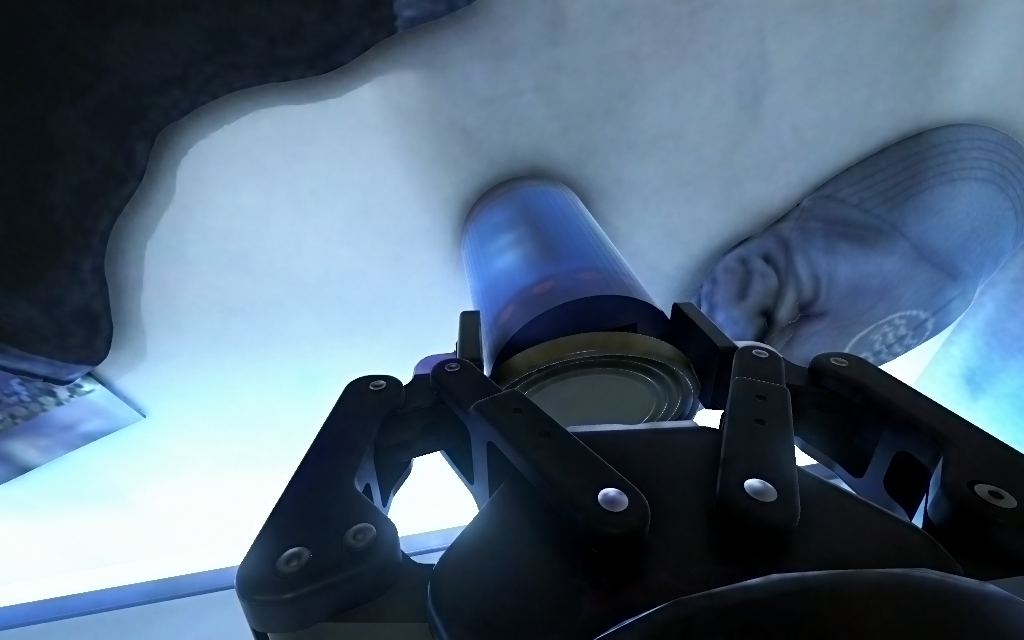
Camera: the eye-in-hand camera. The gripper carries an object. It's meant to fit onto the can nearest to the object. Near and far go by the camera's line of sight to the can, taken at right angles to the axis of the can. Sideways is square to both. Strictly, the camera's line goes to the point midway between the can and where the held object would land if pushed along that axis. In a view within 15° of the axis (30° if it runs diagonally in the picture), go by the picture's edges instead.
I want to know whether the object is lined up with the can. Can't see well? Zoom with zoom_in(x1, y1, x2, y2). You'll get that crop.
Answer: zoom_in(280, 200, 720, 640)
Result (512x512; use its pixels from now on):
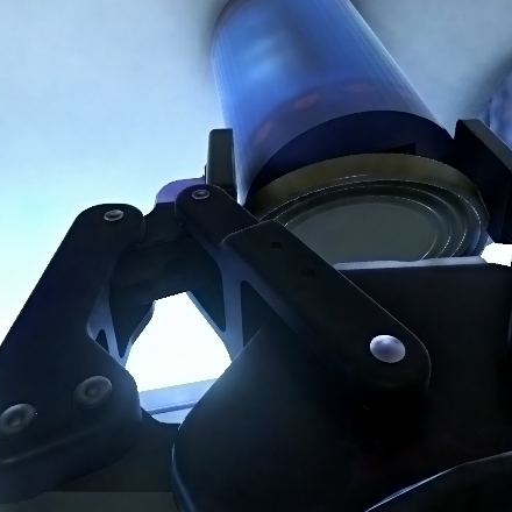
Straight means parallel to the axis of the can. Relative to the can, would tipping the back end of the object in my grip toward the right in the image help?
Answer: Yes
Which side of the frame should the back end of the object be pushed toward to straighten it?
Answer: Right
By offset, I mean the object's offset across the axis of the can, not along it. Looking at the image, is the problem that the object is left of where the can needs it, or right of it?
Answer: It's left of it.
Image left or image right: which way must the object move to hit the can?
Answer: Image right
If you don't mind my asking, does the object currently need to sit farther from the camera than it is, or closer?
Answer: farther
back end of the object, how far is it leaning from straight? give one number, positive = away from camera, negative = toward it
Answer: +6°
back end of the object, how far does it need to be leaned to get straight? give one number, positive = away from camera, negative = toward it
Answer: -6°
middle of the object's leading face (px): (353, 236)
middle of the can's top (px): (355, 204)
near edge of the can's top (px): (322, 123)
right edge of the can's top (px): (463, 161)
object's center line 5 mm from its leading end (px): (356, 251)
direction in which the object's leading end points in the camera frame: [-0.07, -0.73, 0.68]
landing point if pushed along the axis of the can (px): (339, 201)
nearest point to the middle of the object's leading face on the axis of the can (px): (370, 239)
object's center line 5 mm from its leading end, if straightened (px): (359, 249)
